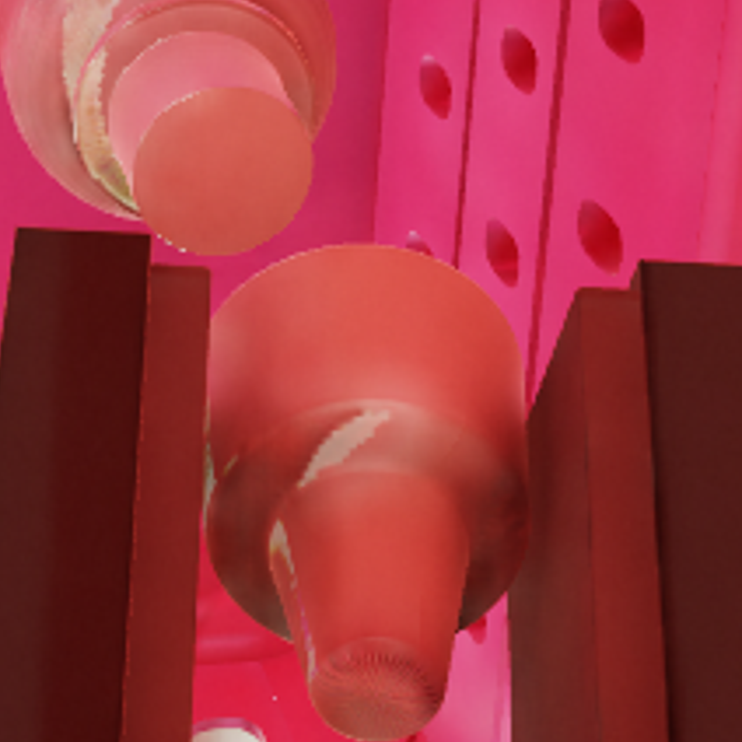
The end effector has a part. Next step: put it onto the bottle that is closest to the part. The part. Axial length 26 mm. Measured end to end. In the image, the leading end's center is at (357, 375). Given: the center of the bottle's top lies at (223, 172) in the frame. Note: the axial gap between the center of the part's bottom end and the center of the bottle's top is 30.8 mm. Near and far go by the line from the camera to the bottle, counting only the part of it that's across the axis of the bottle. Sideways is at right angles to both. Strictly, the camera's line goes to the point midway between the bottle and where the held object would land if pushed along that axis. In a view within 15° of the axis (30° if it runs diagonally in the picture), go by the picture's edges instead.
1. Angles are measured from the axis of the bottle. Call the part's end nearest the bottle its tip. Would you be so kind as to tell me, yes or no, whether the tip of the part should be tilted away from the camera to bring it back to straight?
Yes
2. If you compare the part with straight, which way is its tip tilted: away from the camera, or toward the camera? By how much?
Toward the camera, 3 degrees
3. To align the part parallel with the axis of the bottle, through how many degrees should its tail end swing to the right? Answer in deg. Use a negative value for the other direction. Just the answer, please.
13
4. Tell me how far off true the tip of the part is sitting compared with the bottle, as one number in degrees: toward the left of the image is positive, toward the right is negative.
-13°
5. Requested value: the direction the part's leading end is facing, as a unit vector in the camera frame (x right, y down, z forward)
[0.01, -0.45, 0.89]
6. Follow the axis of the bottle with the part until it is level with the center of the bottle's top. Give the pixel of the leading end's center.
(252, 162)
